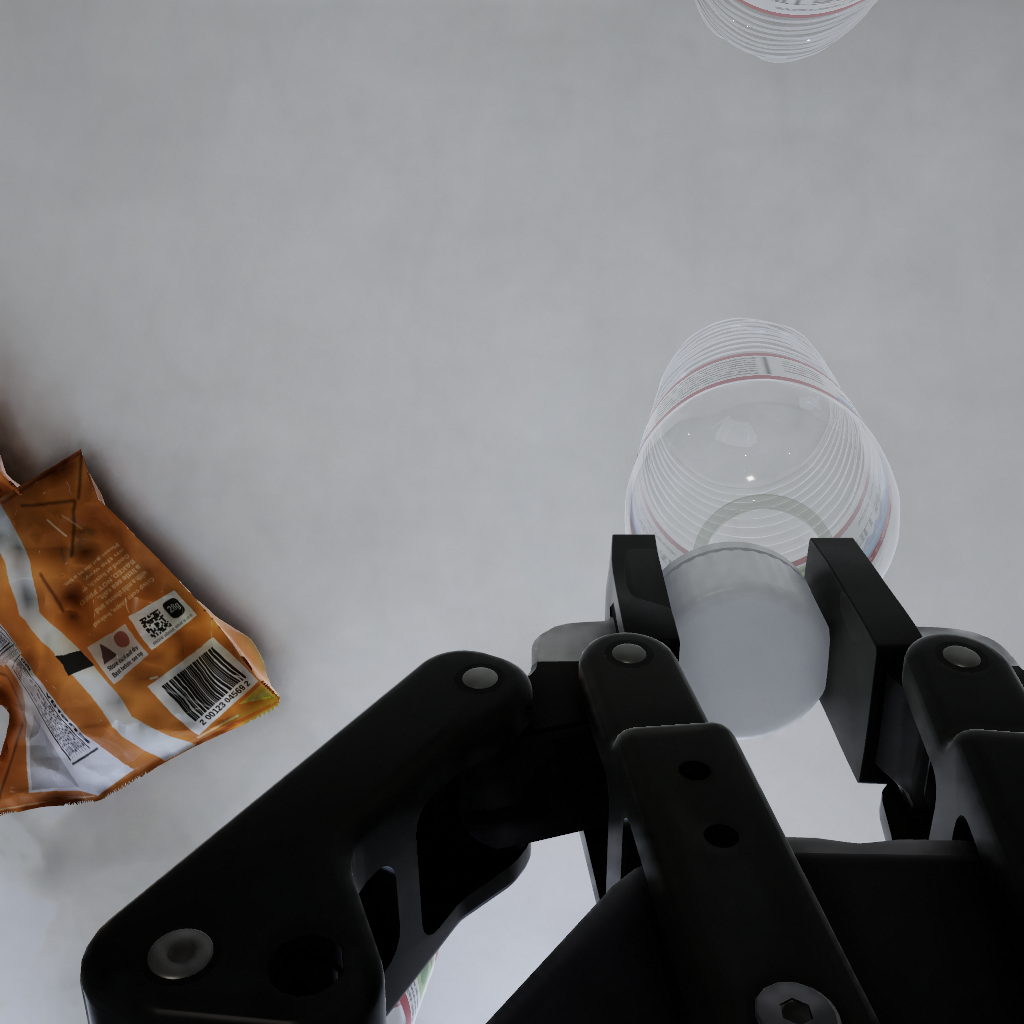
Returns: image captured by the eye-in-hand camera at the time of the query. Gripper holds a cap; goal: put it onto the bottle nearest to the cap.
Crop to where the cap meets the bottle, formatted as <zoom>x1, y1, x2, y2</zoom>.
<zoom>560, 380, 940, 760</zoom>
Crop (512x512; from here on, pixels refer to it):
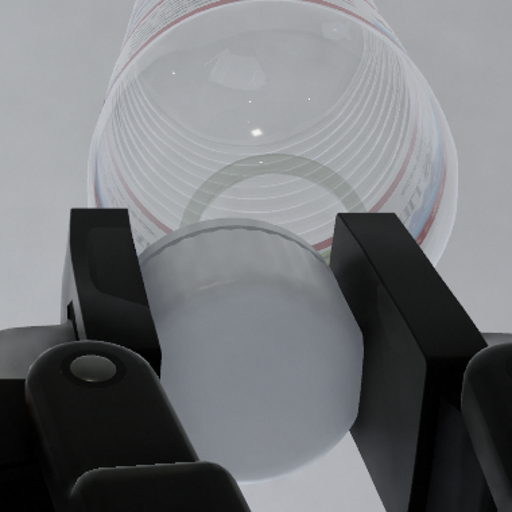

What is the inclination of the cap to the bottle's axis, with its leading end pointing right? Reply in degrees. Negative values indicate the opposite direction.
-8

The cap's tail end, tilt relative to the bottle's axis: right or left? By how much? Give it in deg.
8° right

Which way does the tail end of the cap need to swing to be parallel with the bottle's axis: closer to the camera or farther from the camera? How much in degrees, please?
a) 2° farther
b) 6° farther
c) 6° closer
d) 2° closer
c

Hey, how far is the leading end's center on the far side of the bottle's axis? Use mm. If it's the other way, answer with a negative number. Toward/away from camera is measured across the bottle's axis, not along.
-7.7

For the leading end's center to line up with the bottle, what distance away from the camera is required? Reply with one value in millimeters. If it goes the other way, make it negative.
7.7

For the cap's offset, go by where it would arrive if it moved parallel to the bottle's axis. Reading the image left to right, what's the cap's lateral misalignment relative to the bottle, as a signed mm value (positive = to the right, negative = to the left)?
-7.5 mm

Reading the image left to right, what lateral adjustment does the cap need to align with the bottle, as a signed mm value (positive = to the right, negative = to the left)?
+7.5 mm
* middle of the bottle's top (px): [274, 248]
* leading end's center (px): [224, 322]
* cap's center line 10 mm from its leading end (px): [238, 363]
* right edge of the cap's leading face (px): [342, 307]
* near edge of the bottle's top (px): [266, 155]
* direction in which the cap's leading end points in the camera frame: [0.03, -0.37, 0.93]
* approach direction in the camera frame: [0.19, -0.29, 0.94]
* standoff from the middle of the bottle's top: 46.2 mm
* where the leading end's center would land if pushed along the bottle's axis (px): [220, 205]
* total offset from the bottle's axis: 10.7 mm
